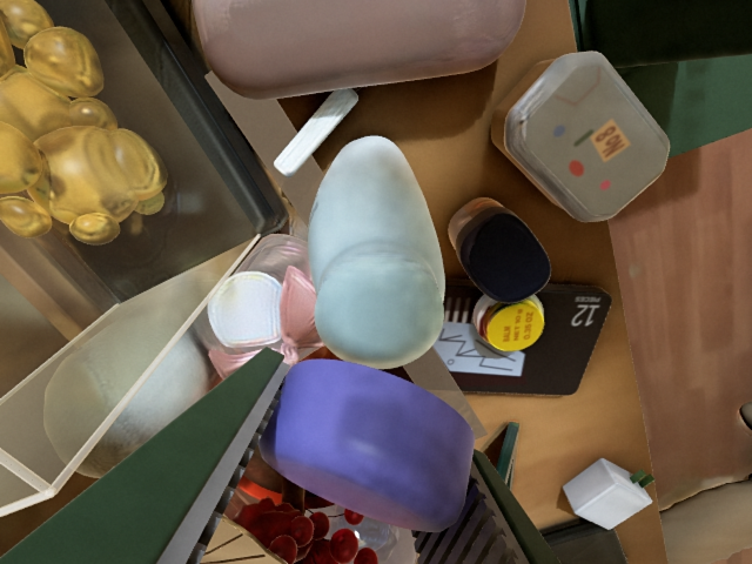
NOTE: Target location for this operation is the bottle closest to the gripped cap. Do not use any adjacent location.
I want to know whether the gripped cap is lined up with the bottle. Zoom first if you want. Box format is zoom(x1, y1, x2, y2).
zoom(90, 114, 540, 564)
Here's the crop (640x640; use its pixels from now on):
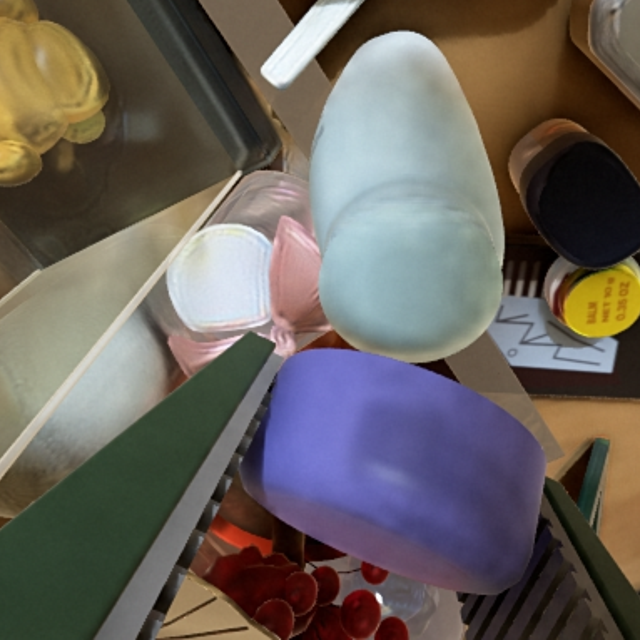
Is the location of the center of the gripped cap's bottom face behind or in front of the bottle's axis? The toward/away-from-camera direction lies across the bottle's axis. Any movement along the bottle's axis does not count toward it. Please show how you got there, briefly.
Leading end at x=406, y=424, bottle at x=410, y=290
Gap along the axis ≈ 32.6 mm
Pushed straight on, it lands at x=405, y=304
Its miss has a component of 13.8 px away from the viewer
Scale that way ≈ 4.08 px/mm
Offset = 13.8 / 4.08 = 3.4 mm
Answer: behind
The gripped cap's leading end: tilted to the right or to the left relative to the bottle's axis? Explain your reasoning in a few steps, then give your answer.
Leading end at x=406, y=424
10 mm back along its center line: x=384, y=490
If it were straight, that would be at x=407, y=479
The difference has a component of 24.1 px to the left
At about 7.19 px/mm, that's 24.1 / 7.19 = 3.4 mm
Its rear end leans asin(3.4 / 10) = 20° that way, so its leading end points to the right
Answer: right
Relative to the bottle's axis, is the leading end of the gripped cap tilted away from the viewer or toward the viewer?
toward
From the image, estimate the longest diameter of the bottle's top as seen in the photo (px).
184 px
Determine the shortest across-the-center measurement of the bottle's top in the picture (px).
156 px
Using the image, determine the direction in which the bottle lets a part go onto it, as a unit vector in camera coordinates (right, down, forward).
[-0.01, -0.45, 0.89]
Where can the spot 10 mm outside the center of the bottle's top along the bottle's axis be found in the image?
x=411, y=319
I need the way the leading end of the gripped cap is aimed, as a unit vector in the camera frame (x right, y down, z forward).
[0.33, -0.73, 0.60]
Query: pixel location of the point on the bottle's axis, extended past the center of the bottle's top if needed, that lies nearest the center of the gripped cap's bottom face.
x=413, y=407
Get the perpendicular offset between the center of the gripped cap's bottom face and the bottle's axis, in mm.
3.5 mm
